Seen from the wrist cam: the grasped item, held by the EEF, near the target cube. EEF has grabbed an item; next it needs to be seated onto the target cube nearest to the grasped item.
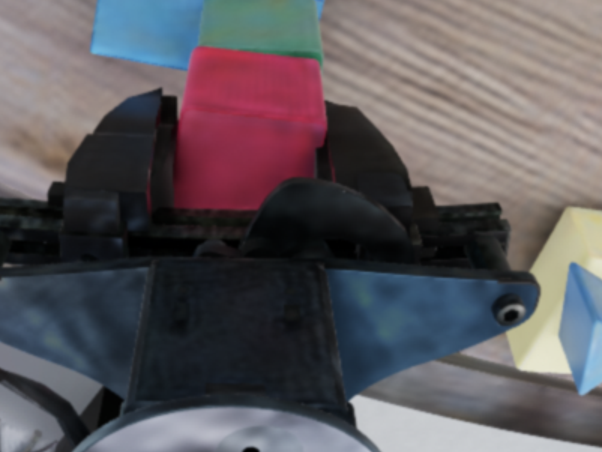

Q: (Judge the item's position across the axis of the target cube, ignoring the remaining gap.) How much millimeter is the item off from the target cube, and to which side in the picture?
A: 2 mm to the left
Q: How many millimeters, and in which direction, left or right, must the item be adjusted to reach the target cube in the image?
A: 2 mm, right
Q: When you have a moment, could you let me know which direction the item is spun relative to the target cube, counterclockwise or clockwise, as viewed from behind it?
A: Clockwise
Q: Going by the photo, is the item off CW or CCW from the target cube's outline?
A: It's off 6.5° CW.
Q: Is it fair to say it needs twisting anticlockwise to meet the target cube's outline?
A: Yes
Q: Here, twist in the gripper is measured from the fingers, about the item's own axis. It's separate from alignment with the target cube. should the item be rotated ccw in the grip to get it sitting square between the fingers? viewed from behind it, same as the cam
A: yes
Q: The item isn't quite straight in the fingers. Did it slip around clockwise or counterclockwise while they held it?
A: It slipped around clockwise, 7.5 degrees.
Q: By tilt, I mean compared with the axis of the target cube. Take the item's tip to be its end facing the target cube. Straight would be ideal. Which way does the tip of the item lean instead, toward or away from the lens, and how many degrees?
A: Away from the lens, 3.6°
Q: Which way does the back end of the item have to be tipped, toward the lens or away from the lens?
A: Away from the lens
